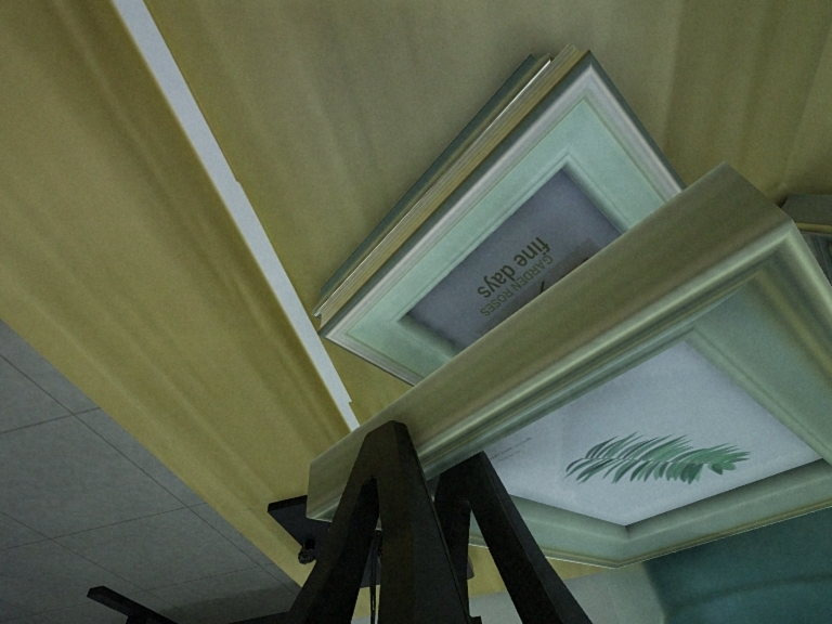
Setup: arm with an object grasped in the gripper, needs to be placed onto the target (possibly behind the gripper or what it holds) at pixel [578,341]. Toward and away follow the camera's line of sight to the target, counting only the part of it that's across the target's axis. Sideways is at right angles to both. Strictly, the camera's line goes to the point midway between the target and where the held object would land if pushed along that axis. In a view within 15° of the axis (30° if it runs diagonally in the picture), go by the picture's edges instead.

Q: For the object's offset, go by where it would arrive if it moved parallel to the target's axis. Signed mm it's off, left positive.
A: 2 mm
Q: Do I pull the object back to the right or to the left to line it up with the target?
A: right
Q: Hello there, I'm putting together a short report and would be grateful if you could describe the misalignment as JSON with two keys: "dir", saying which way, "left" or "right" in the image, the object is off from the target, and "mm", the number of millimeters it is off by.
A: {"dir": "left", "mm": 2}
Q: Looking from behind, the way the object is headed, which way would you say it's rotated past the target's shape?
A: Counterclockwise.
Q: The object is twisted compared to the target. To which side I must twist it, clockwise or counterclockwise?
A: Clockwise
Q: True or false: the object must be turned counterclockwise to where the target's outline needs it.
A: False
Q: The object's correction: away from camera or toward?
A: Toward the camera.
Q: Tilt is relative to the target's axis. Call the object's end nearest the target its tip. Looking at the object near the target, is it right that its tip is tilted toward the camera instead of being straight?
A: Yes
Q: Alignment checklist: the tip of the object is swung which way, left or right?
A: right
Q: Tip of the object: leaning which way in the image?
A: Right
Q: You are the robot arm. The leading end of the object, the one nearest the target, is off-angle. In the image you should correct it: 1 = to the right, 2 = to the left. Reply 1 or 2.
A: 2
